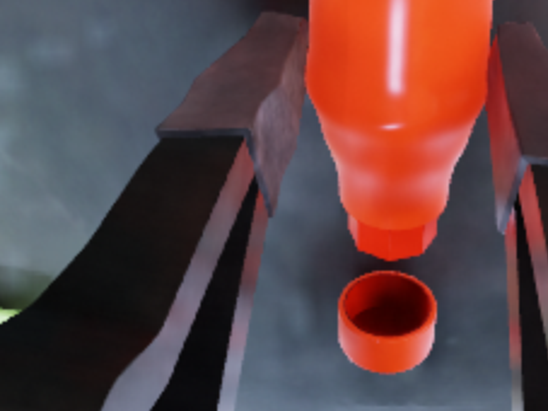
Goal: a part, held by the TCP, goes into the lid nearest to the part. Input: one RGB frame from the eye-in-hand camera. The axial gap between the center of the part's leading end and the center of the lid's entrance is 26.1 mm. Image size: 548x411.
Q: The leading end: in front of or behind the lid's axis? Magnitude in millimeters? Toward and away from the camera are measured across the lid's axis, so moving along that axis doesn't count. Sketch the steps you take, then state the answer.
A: Leading end at [392, 230], lid at [387, 304]
Gap along the axis ≈ 26.1 mm
Pushed straight in, it lands at [388, 321]
Its miss has a component of 17.6 px toward the viewer
Scale that way ≈ 3.58 px/mm
Offset = 17.6 / 3.58 = 4.9 mm
=> In front, 4.9 mm
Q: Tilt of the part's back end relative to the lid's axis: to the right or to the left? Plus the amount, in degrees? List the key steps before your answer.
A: Leading end at [392, 230]
30 mm back along its center line: [397, 95]
If it were straight, that would be at [398, 95]
The difference has a component of 1.5 px to the left
At about 6.2 px/mm, that's 1.5 / 6.2 = 0.2 mm
Its back end leans asin(0.2 / 30) = 0° that way
=> 0°
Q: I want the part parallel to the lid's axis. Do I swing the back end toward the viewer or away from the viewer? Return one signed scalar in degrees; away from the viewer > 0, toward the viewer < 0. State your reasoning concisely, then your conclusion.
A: Leading end at [392, 230]
30 mm back along its center line: [397, 95]
If it were straight, that would be at [398, 95]
The difference has a component of 0.3 px toward the viewer
At about 3.4 px/mm, that's 0.3 / 3.4 = 0.1 mm
Its back end leans asin(0.1 / 30) = 0° that way
=> 0
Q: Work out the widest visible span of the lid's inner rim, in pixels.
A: 83 px
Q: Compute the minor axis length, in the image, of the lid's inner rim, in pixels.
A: 60 px
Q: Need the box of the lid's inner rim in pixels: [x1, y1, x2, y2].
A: [346, 274, 428, 335]
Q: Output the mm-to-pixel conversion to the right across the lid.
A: 4.8
